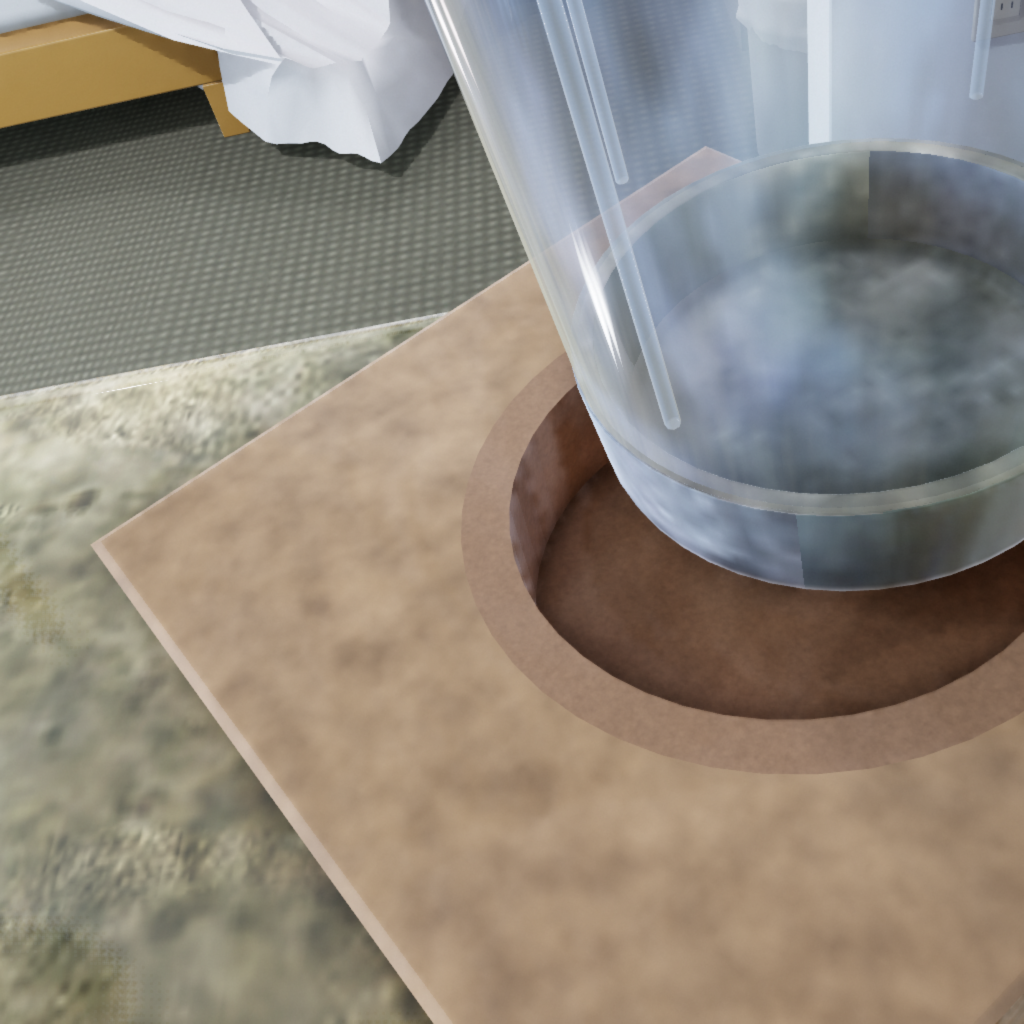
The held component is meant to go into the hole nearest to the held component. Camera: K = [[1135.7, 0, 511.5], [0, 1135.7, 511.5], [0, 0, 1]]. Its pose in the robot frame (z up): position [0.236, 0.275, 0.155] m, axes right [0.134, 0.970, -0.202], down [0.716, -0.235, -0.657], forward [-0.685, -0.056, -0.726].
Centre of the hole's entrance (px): [777, 481]
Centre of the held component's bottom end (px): [841, 405]
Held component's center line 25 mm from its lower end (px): [838, 276]
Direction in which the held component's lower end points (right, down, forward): [0.23, 0.62, 0.75]
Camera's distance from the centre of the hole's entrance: 17.0 cm
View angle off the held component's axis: 44°
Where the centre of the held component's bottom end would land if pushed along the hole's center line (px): [841, 413]
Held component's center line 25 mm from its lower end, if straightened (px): [843, 270]
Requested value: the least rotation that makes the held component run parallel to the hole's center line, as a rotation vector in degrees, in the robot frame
[-2, -2, 0]
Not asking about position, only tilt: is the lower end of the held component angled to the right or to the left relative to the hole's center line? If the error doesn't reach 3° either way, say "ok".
ok
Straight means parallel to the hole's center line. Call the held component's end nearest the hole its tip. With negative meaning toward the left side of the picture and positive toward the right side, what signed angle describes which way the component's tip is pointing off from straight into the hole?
+2°
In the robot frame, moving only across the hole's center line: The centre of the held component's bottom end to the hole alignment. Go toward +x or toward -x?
+x
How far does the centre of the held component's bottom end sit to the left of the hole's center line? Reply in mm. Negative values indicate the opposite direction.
-9.4
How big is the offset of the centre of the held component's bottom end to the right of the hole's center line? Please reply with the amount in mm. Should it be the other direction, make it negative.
+9.4
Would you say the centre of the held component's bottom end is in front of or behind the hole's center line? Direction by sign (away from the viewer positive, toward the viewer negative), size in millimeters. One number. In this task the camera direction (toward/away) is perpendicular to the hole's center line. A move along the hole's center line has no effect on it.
+13.7
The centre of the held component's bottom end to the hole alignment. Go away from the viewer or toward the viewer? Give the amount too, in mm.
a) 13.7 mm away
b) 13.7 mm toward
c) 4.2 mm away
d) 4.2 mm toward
b
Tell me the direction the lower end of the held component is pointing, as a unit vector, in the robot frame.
[-0.03, 0.04, -1.00]
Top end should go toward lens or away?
away
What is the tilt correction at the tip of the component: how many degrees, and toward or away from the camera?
2° toward the camera
